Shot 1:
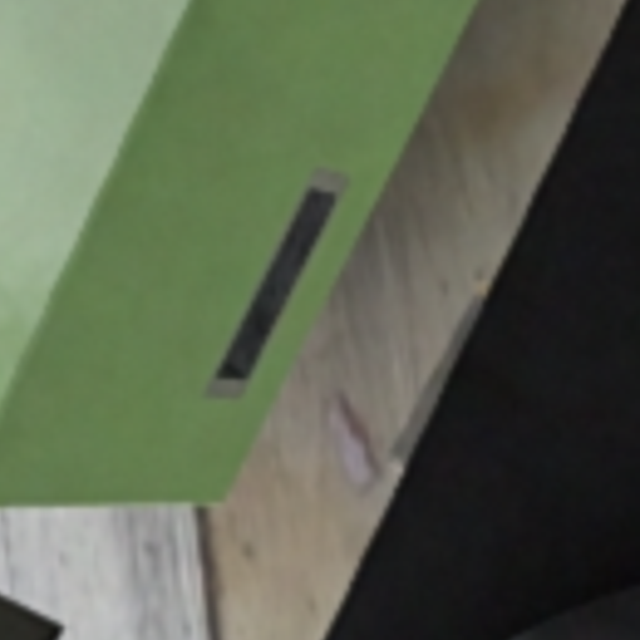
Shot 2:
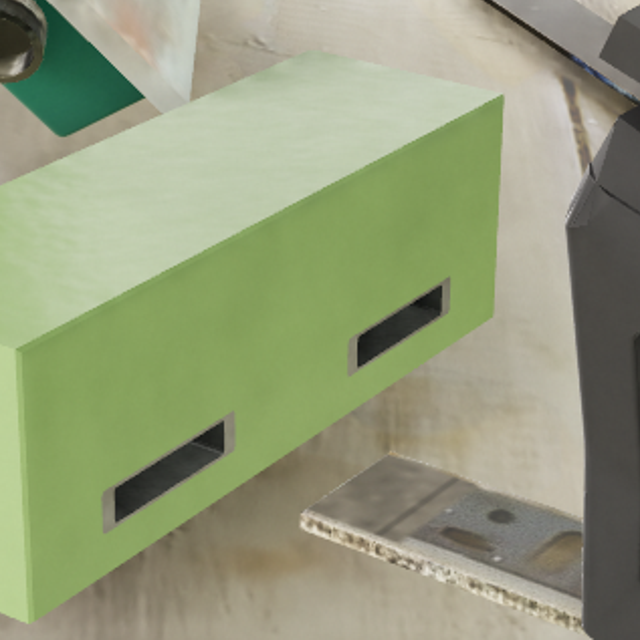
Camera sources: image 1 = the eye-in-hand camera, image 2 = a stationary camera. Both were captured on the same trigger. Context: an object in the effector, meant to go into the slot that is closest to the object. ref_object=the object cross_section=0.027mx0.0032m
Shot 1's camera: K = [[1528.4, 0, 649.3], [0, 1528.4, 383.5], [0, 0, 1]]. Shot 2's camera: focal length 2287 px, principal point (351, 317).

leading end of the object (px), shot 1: (437, 373)
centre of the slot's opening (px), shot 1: (277, 286)
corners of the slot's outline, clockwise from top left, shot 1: (309, 187), (339, 195), (246, 380), (214, 377)
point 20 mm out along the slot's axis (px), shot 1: (375, 356)
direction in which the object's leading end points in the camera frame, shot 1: [-0.77, -0.51, 0.38]
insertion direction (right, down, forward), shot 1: [-0.77, -0.50, 0.39]
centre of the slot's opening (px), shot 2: (171, 470)
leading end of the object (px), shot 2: (346, 488)
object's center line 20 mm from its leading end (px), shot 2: (449, 525)
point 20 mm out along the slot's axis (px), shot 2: (265, 504)
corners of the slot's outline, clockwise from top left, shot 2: (113, 488), (224, 419), (224, 453), (114, 524)
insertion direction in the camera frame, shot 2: [-0.83, -0.25, 0.50]
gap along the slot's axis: 33.1 mm
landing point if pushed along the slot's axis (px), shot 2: (186, 434)
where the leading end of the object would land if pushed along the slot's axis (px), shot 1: (267, 253)
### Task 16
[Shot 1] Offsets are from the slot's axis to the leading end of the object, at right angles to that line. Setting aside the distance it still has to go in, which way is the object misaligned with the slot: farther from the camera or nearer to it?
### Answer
Nearer
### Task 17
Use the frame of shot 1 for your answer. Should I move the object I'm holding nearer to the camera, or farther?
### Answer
I should move it farther.
